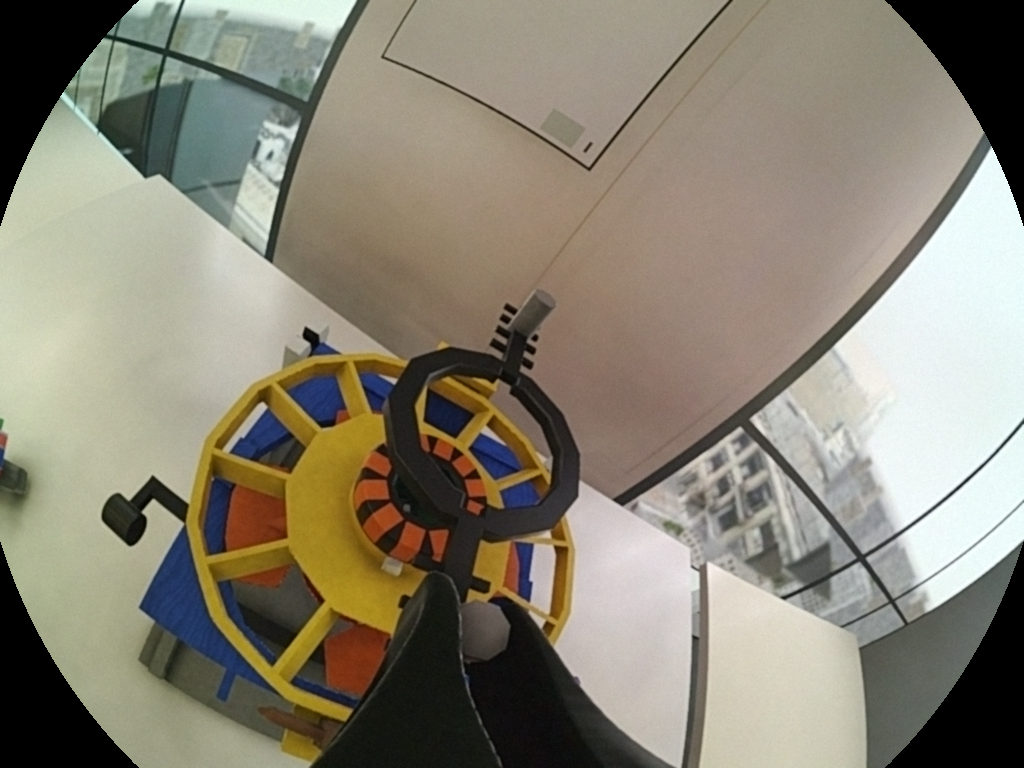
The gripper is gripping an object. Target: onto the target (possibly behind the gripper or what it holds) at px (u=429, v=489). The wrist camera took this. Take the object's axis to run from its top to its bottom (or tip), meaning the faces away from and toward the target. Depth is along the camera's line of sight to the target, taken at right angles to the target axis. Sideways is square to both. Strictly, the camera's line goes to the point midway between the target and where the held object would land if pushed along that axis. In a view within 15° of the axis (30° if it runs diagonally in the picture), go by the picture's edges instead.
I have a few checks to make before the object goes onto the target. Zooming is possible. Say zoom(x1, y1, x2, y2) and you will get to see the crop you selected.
zoom(140, 150, 690, 700)
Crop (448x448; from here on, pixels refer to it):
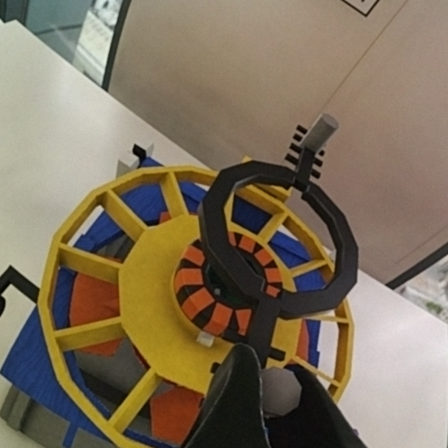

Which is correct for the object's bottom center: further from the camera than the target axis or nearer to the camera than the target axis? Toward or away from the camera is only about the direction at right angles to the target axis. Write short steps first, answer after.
Bottom at [282, 236], target at [235, 276]
Gap along the axis ≈ 35.9 mm
Pushed straight on, it lands at [252, 267]
Its miss has a component of 17.9 px further from the camera
Scale that way ≈ 1.41 px/mm
Offset = 17.9 / 1.41 = 12.7 mm
Answer: further

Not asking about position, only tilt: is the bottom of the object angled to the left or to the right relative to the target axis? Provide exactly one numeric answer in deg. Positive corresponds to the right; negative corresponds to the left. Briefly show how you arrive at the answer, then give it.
Bottom at [282, 236]
30 mm back along its center line: [314, 201]
If it were straight, that would be at [314, 200]
The difference has a component of 0.4 px to the right
At about 2.27 px/mm, that's 0.4 / 2.27 = 0.2 mm
Its top leans asin(0.2 / 30) = 0° that way
Answer: 0

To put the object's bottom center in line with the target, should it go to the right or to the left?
left

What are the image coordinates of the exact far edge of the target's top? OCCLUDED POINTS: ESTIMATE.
[263, 246]

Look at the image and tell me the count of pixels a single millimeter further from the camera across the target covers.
1.5

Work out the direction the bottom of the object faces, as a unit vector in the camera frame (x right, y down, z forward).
[-0.53, 0.61, 0.59]

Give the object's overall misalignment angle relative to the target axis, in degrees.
0°
